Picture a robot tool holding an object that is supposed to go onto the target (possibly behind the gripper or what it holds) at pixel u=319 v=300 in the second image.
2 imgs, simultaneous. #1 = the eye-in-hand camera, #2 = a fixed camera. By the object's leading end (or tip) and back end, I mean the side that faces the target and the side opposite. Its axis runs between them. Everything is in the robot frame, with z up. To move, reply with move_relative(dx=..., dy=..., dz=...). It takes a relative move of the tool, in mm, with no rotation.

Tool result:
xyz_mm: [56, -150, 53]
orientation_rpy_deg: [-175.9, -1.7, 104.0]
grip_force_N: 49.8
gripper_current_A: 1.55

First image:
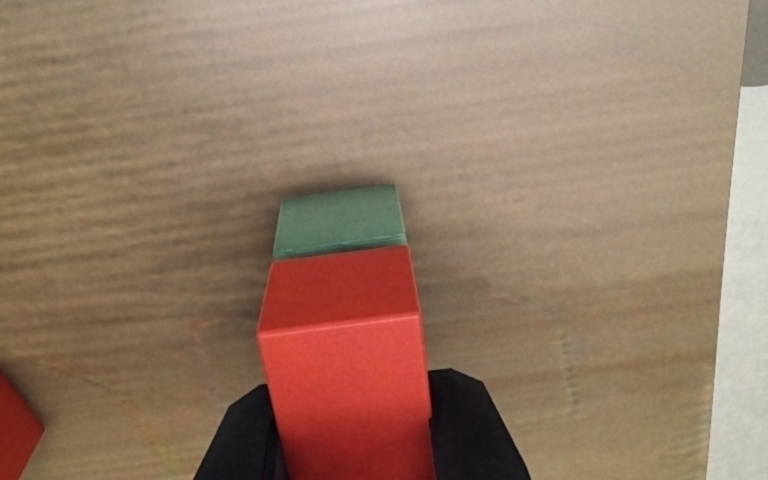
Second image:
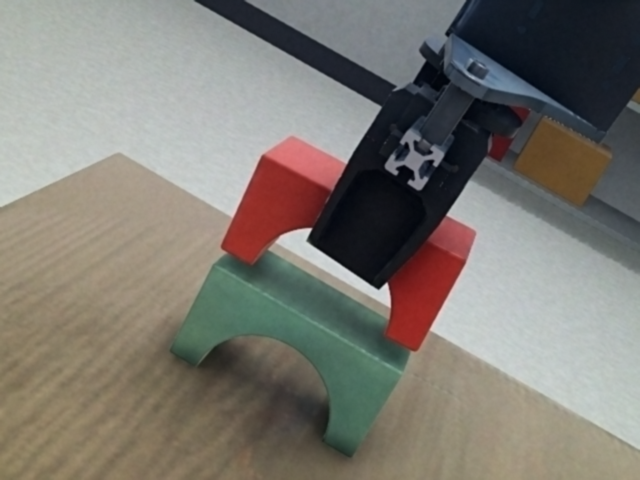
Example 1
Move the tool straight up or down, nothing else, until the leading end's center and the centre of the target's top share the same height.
move_relative(dx=0, dy=0, dz=-6)
